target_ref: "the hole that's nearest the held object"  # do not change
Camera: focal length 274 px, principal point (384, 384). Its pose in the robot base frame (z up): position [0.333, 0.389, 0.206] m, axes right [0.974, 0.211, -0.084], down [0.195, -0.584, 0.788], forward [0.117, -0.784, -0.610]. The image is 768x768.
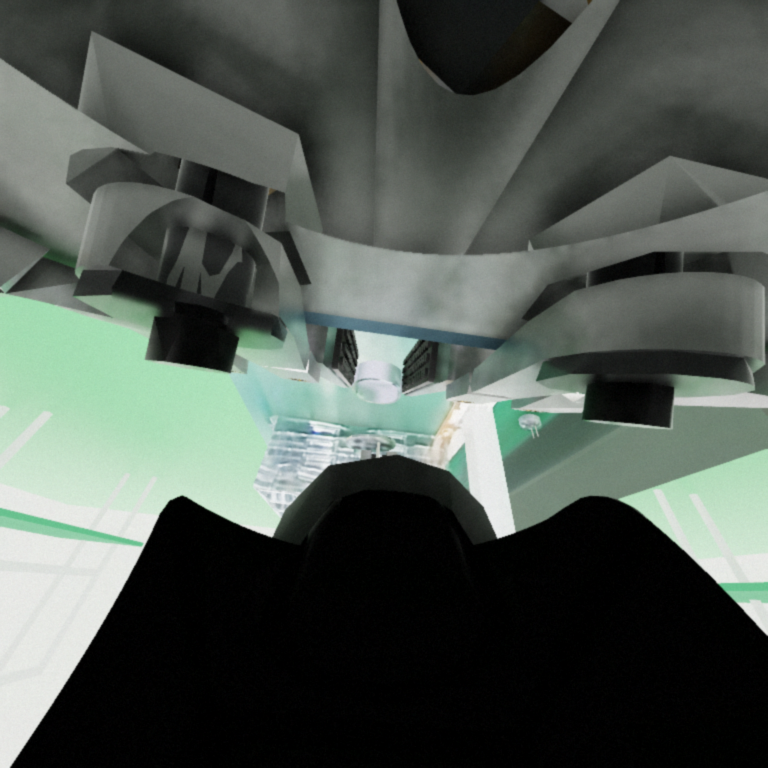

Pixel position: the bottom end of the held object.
(370, 442)
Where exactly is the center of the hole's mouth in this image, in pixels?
(376, 391)
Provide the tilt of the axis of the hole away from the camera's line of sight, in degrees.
54 degrees
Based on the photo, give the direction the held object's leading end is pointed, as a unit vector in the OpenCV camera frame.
[0.03, -0.83, 0.55]
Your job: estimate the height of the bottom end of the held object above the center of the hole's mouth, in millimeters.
28.8 mm
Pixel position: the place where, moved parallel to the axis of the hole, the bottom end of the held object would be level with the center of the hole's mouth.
(376, 393)
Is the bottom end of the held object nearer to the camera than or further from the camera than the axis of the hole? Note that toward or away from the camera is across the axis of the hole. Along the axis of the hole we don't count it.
further
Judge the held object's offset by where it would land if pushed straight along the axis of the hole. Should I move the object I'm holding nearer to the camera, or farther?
I should move it nearer.
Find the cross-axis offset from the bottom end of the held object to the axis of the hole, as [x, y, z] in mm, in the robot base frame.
[-0.4, 1.9, 0.0]
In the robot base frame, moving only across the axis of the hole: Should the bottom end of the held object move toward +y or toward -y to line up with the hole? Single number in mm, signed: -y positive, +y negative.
-1.9
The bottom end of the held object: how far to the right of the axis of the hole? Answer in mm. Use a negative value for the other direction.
0.2
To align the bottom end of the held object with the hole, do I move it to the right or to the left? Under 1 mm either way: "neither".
neither
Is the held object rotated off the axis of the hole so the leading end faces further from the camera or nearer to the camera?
nearer
